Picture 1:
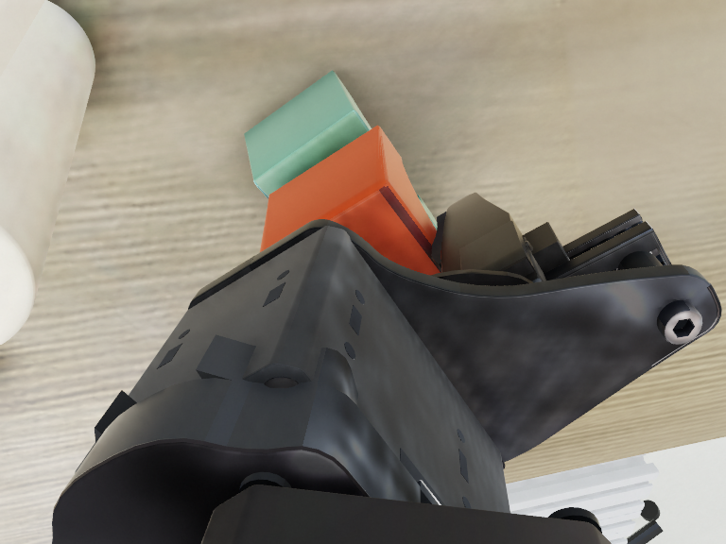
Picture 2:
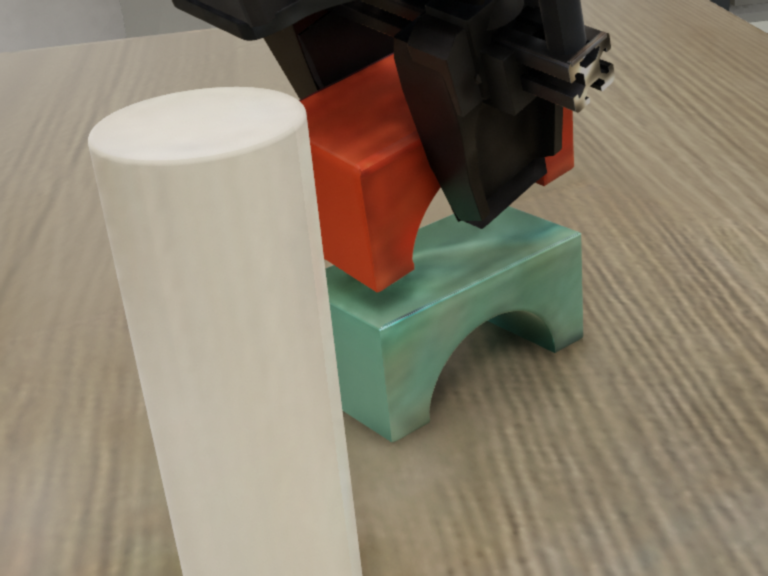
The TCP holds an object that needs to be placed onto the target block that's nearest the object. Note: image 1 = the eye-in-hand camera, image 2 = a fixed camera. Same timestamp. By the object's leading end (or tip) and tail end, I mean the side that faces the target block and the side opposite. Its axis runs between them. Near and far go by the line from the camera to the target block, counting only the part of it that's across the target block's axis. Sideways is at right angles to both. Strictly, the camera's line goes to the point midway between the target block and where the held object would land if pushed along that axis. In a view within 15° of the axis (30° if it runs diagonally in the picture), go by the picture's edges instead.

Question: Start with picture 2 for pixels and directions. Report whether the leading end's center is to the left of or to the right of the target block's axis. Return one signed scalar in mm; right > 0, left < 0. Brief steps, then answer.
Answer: Leading end at (431, 200), target block at (441, 255)
Gap along the axis ≈ 12.1 mm
Pushed straight on, it lands at (435, 249)
Its miss has a component of 5.4 px left
Scale that way ≈ 4.48 px/mm
Offset = 5.4 / 4.48 = 1.2 mm
So: -1.2

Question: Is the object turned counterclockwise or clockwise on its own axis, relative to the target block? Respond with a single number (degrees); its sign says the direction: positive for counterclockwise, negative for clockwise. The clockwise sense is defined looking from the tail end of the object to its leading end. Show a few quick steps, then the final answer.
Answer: Across its leading end, its midline runs from (328, 263) to (524, 144)
Matched to the target block, that would run from (325, 261) to (527, 145)
So it's rolled about 2° counterclockwise
So: +2

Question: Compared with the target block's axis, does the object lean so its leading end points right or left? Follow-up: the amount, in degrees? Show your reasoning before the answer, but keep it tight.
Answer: Leading end at (431, 200)
10 mm back along its center line: (428, 161)
If it were straight, that would be at (429, 157)
The difference has a component of 0.6 px left
At about 4.66 px/mm, that's 0.6 / 4.66 = 0.1 mm
Its tail end leans asin(0.1 / 10) = 1° that way, so its leading end points right
So: 1° right

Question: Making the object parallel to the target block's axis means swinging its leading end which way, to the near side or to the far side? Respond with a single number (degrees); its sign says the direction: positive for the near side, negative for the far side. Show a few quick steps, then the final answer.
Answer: Leading end at (431, 200)
10 mm back along its center line: (428, 161)
If it were straight, that would be at (429, 157)
The difference has a component of 3.2 px to the near side
At about 1.68 px/mm, that's 3.2 / 1.68 = 1.9 mm
Its tail end leans asin(1.9 / 10) = 11° that way, so its leading end points to the far side
So: +11

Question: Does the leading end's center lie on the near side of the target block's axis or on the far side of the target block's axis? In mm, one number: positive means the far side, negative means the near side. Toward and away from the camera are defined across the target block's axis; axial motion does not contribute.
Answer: +3.2

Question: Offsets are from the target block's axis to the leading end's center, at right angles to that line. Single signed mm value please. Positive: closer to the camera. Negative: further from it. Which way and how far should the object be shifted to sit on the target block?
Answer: 3.2

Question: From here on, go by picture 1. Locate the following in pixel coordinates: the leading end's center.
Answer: (391, 248)

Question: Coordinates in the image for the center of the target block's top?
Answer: (367, 227)

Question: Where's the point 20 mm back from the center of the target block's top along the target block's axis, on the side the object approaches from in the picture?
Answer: (386, 271)

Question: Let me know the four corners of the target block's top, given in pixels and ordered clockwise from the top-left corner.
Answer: (251, 182), (355, 108), (463, 264), (375, 319)

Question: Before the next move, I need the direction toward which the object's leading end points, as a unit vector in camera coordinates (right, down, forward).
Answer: [-0.04, -0.57, 0.82]

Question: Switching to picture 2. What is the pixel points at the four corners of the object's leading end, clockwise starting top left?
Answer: (282, 234), (476, 123), (575, 167), (377, 294)

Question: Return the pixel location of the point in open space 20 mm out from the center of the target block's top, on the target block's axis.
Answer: (435, 171)

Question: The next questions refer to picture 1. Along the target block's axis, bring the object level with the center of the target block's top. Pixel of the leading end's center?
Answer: (379, 223)
